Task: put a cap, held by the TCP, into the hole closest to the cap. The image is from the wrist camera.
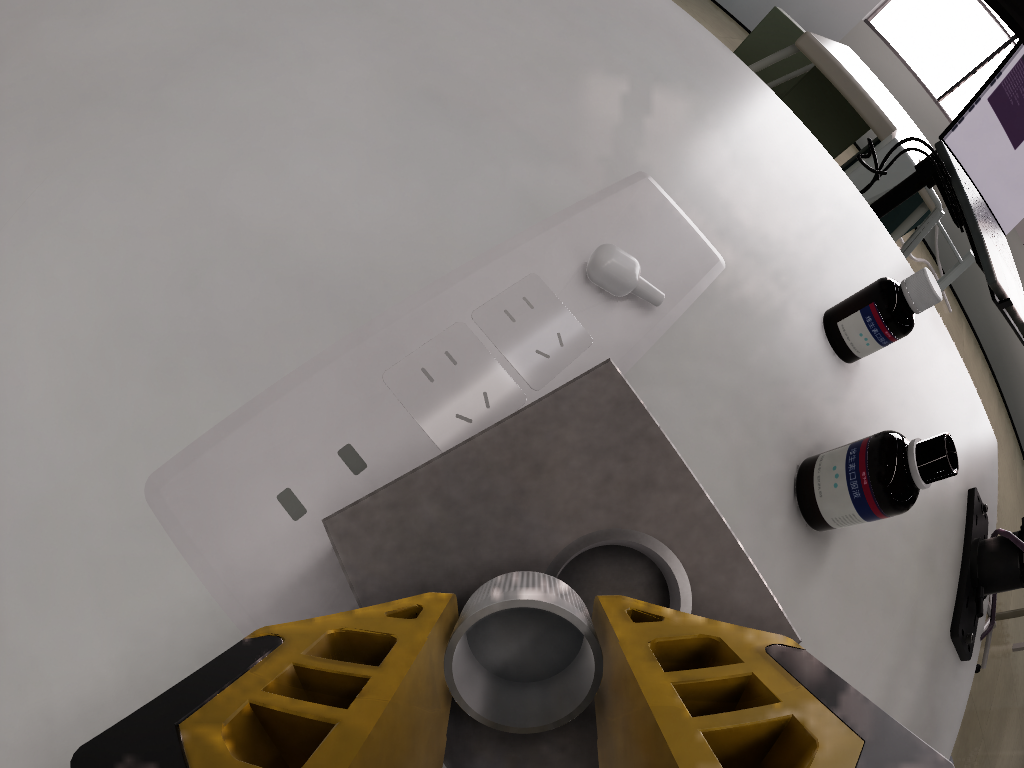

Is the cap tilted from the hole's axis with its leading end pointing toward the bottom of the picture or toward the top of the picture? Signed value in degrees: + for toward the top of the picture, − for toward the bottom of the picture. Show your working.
Leading end at x=525, y=629
10 mm back along its center line: x=524, y=649
If it were straight, that would be at x=521, y=633
The difference has a component of 15.5 px toward the bottom of the picture
At about 5.08 px/mm, that's 15.5 / 5.08 = 3.1 mm
Its back end leans asin(3.1 / 10) = 18° that way, so its leading end points toward the top of the picture
=> 18

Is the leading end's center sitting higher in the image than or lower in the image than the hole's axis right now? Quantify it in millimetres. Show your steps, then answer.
Leading end at x=525, y=629, hole at x=615, y=604
Gap along the axis ≈ 6.3 mm
Pushed straight in, it lands at x=527, y=627
Its miss has a component of 20.5 px toward the bottom of the picture
Scale that way ≈ 4.4 px/mm
Offset = 20.5 / 4.4 = 4.7 mm
=> lower, 4.7 mm

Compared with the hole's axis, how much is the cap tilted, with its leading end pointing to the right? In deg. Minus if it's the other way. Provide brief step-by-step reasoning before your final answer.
Leading end at x=525, y=629
10 mm back along its center line: x=524, y=649
If it were straight, that would be at x=521, y=633
The difference has a component of 3.0 px to the right
At about 5.33 px/mm, that's 3.0 / 5.33 = 0.6 mm
Its back end leans asin(0.6 / 10) = 3° that way, so its leading end points to the left
=> -3

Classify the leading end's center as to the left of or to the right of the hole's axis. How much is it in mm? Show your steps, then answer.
Leading end at x=525, y=629, hole at x=615, y=604
Gap along the axis ≈ 6.3 mm
Pushed straight in, it lands at x=527, y=627
Its miss has a component of 88.7 px to the left
Scale that way ≈ 4.57 px/mm
Offset = 88.7 / 4.57 = 19.4 mm
=> left, 19.4 mm

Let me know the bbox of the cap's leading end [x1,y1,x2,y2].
[460, 569, 590, 684]

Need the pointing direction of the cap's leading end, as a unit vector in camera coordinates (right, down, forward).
[0.04, 0.12, 0.99]

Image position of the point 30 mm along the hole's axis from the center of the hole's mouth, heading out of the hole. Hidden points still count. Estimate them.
x=634, y=608

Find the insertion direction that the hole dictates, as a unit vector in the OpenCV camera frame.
[0.10, 0.41, 0.90]

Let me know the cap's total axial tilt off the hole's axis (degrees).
18°
